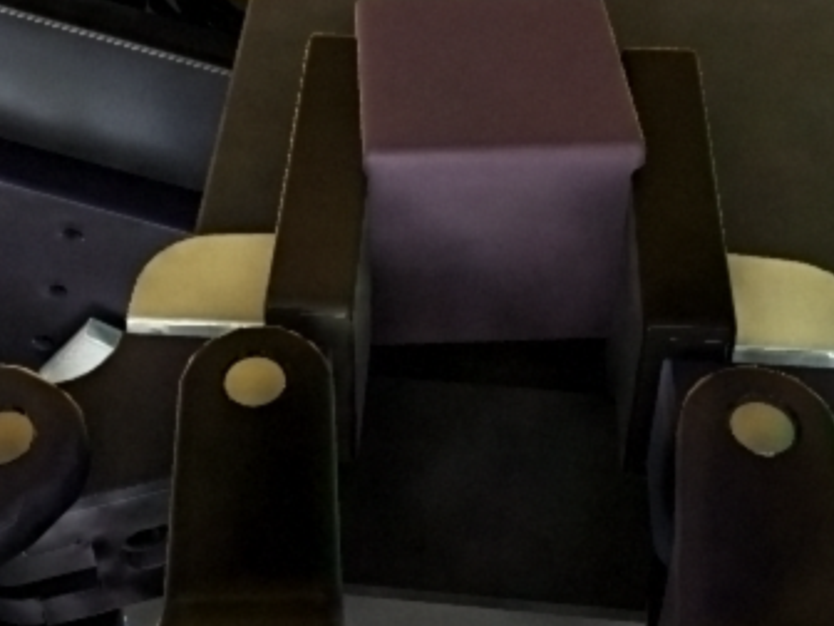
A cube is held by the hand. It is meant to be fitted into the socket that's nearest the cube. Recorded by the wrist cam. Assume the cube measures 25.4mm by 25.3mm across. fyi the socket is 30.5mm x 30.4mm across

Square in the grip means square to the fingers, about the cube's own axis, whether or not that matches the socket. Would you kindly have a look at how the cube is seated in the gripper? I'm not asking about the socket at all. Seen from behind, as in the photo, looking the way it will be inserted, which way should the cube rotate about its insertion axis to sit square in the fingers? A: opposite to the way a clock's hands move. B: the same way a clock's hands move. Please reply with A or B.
B
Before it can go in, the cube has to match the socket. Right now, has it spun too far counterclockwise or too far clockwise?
counterclockwise
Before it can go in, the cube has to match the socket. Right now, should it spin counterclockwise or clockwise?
clockwise
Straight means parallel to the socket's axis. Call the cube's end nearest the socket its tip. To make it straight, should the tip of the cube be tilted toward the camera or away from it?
The tip should be tilted 7° away from the camera.
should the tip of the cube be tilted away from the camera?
yes
